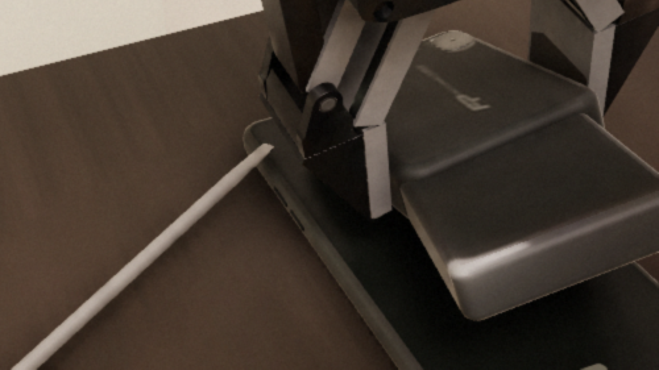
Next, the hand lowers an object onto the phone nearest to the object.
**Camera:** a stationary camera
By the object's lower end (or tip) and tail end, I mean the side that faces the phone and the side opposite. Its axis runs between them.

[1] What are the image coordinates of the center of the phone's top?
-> [445, 219]

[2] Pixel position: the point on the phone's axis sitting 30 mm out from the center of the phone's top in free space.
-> [446, 131]

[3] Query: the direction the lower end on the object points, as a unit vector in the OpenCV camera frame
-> [0.33, 0.89, 0.32]

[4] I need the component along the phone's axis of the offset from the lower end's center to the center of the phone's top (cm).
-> 1.9 cm

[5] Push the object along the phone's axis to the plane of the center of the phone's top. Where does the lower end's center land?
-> [478, 226]

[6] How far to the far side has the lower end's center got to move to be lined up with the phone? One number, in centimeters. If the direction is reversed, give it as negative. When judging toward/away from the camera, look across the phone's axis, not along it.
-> 0.3

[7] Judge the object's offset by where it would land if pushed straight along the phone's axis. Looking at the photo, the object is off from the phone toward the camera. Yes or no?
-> Yes

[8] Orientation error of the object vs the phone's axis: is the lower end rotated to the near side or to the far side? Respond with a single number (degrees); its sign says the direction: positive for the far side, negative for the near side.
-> -8

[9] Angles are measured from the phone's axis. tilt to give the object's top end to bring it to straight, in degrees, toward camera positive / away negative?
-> +8°

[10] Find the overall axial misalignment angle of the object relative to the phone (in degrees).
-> 16°
